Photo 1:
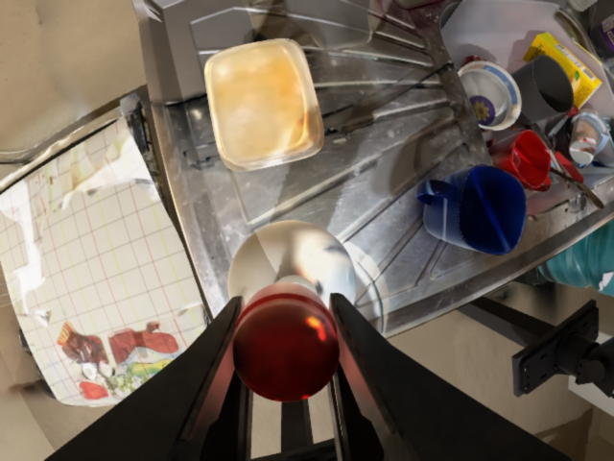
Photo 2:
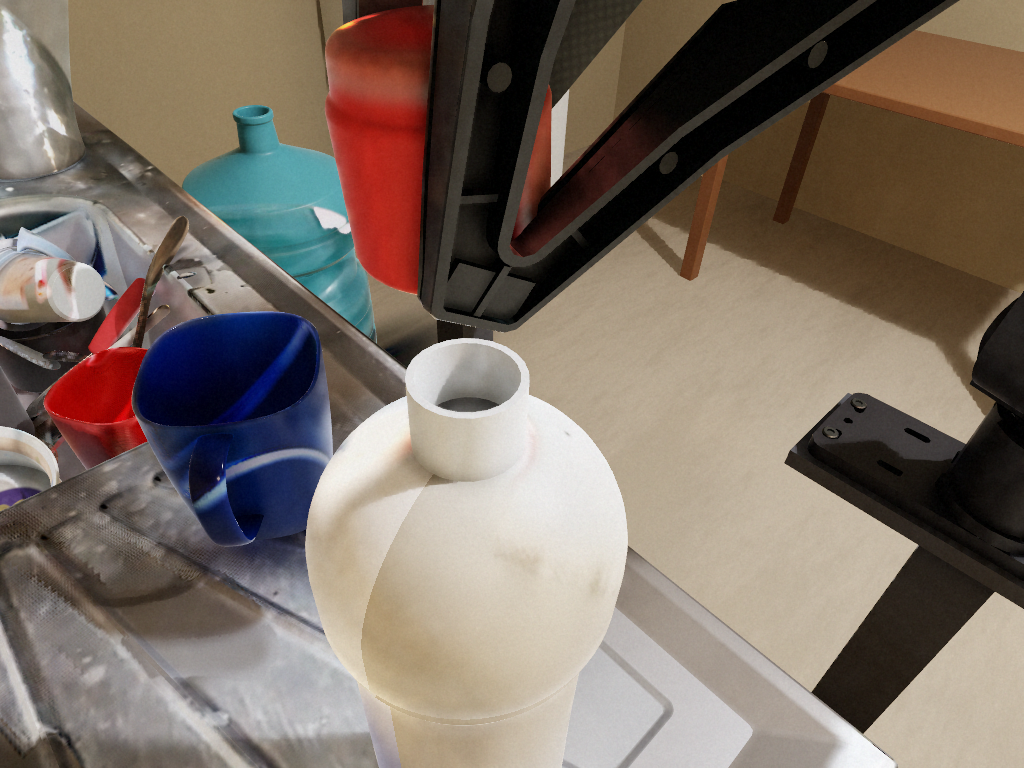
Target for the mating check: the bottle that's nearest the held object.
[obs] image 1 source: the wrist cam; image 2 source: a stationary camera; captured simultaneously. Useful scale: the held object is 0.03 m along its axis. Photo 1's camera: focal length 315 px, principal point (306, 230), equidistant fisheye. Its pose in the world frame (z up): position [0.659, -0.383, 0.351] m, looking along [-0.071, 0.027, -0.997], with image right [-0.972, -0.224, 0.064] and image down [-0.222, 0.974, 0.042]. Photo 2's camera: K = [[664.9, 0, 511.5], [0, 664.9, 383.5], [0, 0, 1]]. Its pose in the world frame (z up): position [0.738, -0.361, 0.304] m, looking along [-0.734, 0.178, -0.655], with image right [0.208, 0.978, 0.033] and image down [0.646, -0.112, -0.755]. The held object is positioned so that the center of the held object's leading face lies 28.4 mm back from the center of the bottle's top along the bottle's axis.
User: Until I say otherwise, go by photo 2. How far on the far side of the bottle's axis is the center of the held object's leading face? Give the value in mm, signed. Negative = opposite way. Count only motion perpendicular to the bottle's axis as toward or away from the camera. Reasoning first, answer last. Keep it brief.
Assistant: Photo 2: leading end at (454, 247), bottle at (467, 375)
Photo 1: leading end at (285, 324), bottle at (294, 308)
Let g be the gap along the axis, d the offset away from photo 2's camera, and s the offset to the right in photo 2
s ≈ -1.7 mm
In photo 2 it looks 18.9 mm out along the axis: 0.76 g + 0.65 d + 0.01 s = 18.9
In photo 1 it looks -3.2 mm across the axis (right is positive): 0.9 d - 0.43 s = -3.2
Solving: g = 28.6 mm, d = -4.4 mm
So: -4.4

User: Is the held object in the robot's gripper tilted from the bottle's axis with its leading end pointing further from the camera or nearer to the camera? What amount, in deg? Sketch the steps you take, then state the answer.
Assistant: If it were straight, the held object would be seen about 61° from end-on
It's seen about 59° from end-on
Its rear end leans 61 - 59 = 2° nearer to the camera, so its leading end points further from the camera
So: further, 2°
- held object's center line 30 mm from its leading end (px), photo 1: (286, 358)
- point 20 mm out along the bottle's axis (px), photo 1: (295, 325)
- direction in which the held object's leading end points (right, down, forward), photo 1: [-0.07, 0.03, 1.00]
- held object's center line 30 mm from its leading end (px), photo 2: (430, 22)
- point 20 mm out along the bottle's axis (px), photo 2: (466, 280)
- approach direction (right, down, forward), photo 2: [-0.03, 0.75, 0.66]
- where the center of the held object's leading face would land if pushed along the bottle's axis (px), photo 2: (458, 391)
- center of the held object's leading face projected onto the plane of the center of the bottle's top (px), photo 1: (286, 301)

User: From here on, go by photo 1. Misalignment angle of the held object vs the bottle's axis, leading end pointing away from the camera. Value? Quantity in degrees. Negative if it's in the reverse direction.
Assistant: +4

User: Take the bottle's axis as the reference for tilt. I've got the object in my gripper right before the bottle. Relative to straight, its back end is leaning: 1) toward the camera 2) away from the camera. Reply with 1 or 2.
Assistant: 1

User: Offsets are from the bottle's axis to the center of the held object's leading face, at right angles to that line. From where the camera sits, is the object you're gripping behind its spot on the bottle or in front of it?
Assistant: In front

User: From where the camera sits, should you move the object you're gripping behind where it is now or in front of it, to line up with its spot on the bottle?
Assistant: Behind
